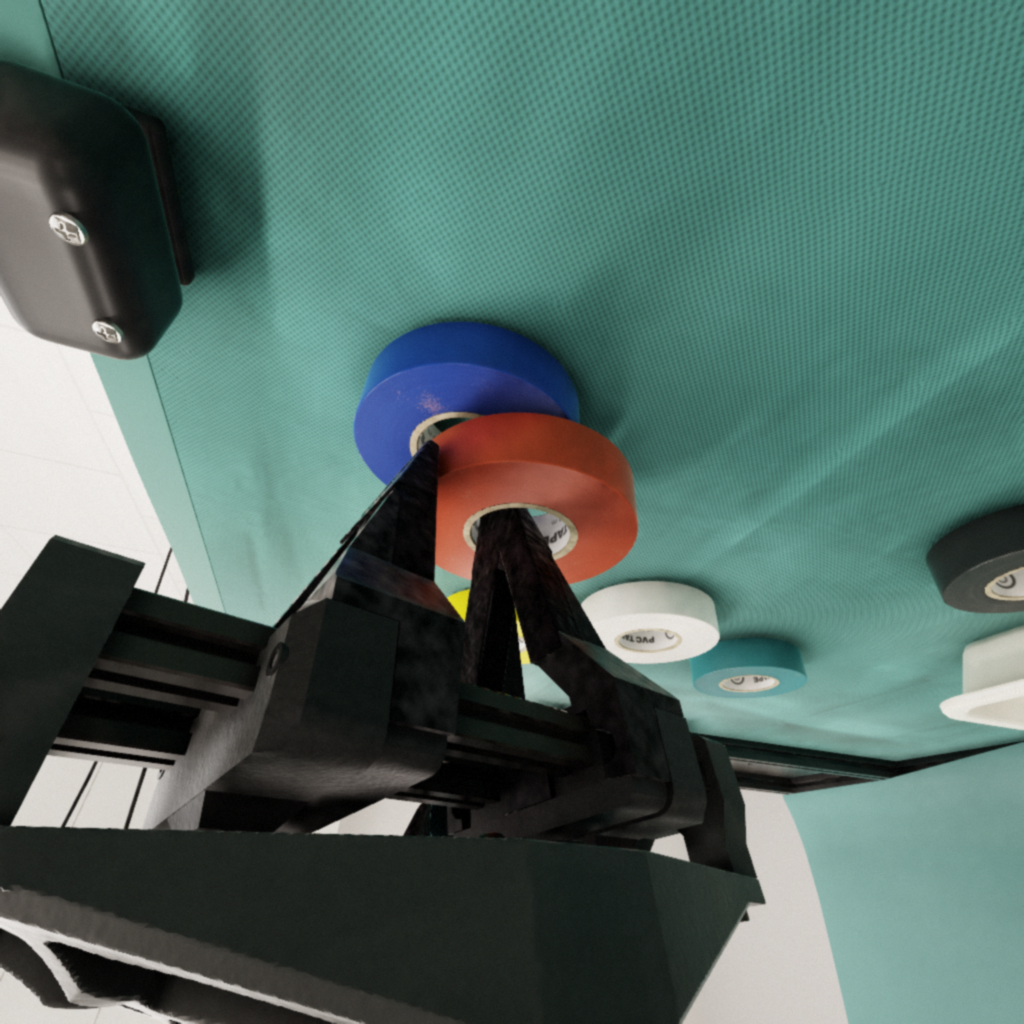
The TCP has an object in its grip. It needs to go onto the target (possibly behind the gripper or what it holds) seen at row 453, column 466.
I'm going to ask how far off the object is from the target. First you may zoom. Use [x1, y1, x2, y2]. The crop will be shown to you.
[220, 70, 770, 620]
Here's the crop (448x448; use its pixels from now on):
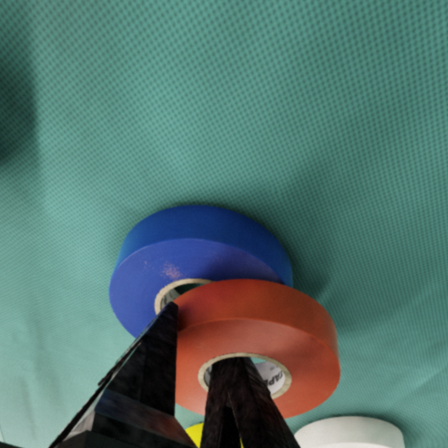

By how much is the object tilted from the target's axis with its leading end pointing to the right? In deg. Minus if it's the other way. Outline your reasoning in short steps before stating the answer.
Leading end at (246, 342)
10 mm back along its center line: (245, 361)
If it were straight, that would be at (245, 361)
The difference has a component of 0.2 px to the right
At about 2.43 px/mm, that's 0.2 / 2.43 = 0.1 mm
Its back end leans asin(0.1 / 10) = 1° that way, so its leading end points to the left
Answer: -1

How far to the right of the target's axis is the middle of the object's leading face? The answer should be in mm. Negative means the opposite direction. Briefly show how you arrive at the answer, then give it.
Leading end at (246, 342), target at (201, 312)
Gap along the axis ≈ 2.4 mm
Pushed straight on, it lands at (246, 338)
Its miss has a component of 47.7 px to the right
Scale that way ≈ 2.42 px/mm
Offset = 47.7 / 2.42 = 19.7 mm
Answer: 19.7

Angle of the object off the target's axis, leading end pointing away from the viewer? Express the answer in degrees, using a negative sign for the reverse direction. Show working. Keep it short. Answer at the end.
Leading end at (246, 342)
10 mm back along its center line: (245, 361)
If it were straight, that would be at (245, 361)
The difference has a component of 0.1 px toward the viewer
At about 1.38 px/mm, that's 0.1 / 1.38 = 0.1 mm
Its back end leans asin(0.1 / 10) = 1° that way, so its leading end points away from the viewer
Answer: 1

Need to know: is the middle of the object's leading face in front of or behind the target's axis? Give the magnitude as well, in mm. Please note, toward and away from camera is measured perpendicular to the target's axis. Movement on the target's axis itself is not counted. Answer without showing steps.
13.5 mm behind

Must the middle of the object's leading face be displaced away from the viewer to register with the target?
no
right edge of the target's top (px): (292, 322)
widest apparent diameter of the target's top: 187 px
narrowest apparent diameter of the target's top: 123 px
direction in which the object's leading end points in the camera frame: [0.05, -0.82, 0.57]
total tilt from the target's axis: 1°
